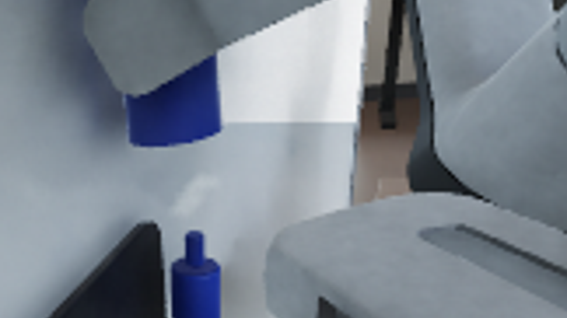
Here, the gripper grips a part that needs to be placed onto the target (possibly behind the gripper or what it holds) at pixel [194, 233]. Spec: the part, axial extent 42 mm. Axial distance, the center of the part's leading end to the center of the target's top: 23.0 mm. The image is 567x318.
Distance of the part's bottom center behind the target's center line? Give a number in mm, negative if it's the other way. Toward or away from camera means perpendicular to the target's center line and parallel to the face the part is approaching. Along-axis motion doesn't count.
0.9
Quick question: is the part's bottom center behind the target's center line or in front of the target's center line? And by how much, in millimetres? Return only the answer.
behind, 0.9 mm
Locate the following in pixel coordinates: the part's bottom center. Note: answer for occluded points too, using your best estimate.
(173, 133)
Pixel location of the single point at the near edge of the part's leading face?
(173, 145)
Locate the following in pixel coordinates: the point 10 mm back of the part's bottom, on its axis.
(169, 85)
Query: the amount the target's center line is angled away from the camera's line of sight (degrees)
65°
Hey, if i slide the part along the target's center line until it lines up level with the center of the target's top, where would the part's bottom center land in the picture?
(179, 232)
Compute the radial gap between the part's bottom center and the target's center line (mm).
3.3 mm
